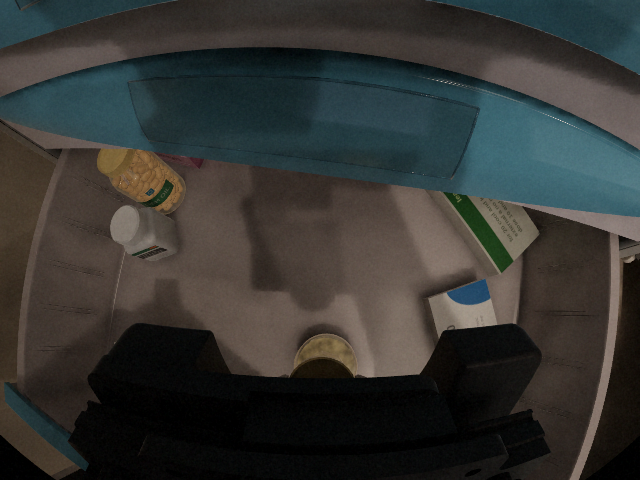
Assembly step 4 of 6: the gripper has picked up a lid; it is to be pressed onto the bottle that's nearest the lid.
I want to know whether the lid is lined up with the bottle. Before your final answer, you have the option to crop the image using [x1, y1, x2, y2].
[260, 320, 380, 440]
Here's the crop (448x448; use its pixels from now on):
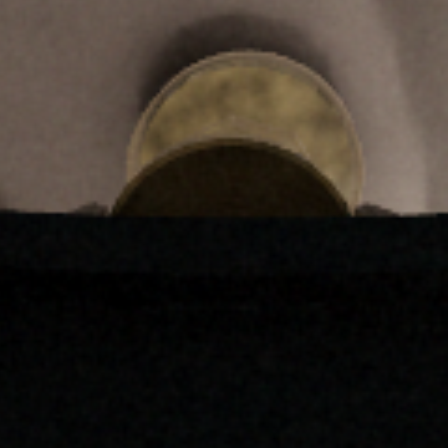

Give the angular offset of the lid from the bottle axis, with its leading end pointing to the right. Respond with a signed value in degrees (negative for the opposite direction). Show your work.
Leading end at x=229, y=252
10 mm back along its center line: x=230, y=265
If it were straight, that would be at x=225, y=270
The difference has a component of 4.8 px to the right
At about 7.17 px/mm, that's 4.8 / 7.17 = 0.7 mm
Its rear end leans asin(0.7 / 10) = 4° that way, so its leading end points to the left
So: -4
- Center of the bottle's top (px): x=239, y=202
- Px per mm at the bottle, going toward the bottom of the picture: 5.3
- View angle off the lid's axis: 11°
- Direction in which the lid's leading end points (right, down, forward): [-0.01, 0.29, 0.96]
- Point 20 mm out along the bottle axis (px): x=234, y=230
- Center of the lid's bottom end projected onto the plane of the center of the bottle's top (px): x=239, y=200
